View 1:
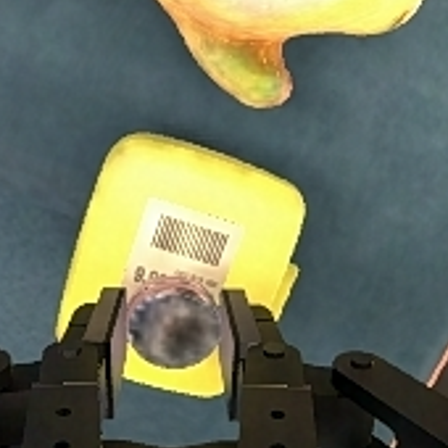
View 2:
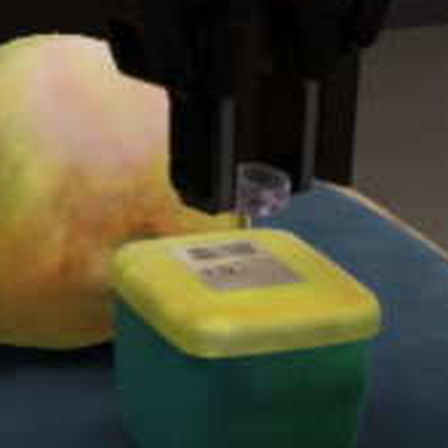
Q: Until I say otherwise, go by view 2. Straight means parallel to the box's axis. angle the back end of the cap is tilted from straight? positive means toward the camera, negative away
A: +4°
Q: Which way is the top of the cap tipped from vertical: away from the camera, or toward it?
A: toward
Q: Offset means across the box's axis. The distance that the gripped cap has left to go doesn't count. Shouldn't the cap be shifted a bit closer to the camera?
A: No
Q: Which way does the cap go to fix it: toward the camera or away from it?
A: Away from the camera, 1.8 mm.
